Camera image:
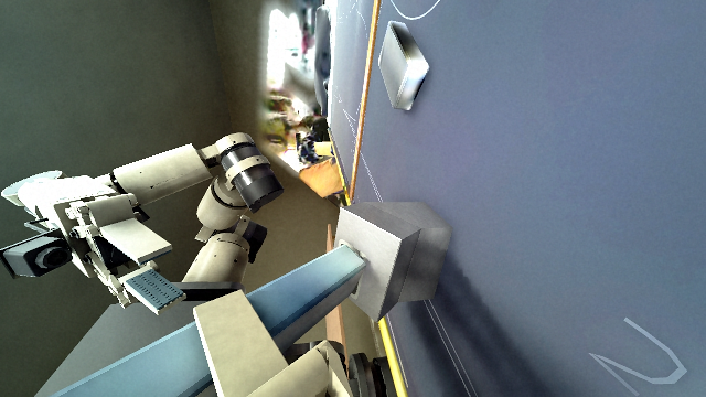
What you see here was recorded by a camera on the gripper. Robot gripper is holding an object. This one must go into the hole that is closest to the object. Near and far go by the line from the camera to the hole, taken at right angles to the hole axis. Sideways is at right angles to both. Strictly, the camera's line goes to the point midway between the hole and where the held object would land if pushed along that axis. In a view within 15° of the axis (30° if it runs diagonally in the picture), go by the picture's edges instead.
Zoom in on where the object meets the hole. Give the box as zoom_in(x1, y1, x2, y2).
zoom_in(140, 47, 490, 397)
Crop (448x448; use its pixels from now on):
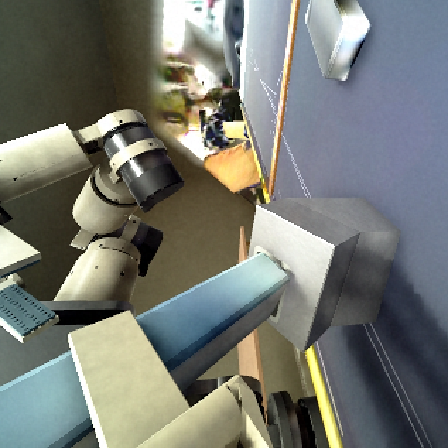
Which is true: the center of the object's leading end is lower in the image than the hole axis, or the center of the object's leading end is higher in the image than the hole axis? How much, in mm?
Higher, 0.1 mm
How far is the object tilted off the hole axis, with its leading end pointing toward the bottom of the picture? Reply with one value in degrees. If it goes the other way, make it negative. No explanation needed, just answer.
-3
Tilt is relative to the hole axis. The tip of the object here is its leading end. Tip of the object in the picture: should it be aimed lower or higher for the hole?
lower
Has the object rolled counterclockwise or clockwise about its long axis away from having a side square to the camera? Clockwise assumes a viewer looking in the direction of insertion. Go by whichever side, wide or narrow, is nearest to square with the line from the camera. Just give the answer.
Counterclockwise
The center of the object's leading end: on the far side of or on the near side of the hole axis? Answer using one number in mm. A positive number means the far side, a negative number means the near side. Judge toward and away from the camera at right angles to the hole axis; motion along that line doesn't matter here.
-6.1
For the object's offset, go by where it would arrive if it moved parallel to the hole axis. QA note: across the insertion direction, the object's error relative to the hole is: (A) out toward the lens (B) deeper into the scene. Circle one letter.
A
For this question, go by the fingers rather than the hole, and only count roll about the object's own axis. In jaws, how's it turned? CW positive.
+12°
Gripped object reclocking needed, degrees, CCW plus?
+12°
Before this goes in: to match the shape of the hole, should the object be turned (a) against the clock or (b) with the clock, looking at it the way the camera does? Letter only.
a
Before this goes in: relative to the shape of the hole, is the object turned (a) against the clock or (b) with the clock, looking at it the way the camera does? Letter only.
b
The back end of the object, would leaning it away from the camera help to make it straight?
Yes
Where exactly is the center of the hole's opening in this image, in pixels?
(266, 284)
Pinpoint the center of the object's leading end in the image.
(267, 283)
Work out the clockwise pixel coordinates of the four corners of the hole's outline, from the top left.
(257, 249), (287, 270), (275, 318), (248, 296)
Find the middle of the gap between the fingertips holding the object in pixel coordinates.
(102, 373)
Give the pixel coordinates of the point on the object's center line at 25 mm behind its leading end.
(243, 299)
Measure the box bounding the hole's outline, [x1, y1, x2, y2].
[248, 249, 287, 318]
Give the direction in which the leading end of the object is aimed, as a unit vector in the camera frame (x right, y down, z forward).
[0.59, -0.15, 0.79]
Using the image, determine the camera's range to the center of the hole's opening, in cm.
20.4 cm
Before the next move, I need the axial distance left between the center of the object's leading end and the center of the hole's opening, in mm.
4.2 mm
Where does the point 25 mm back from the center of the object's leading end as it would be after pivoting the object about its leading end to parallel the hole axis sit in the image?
(240, 298)
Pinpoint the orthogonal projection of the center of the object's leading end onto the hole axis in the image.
(262, 286)
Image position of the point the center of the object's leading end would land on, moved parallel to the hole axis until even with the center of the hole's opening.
(271, 281)
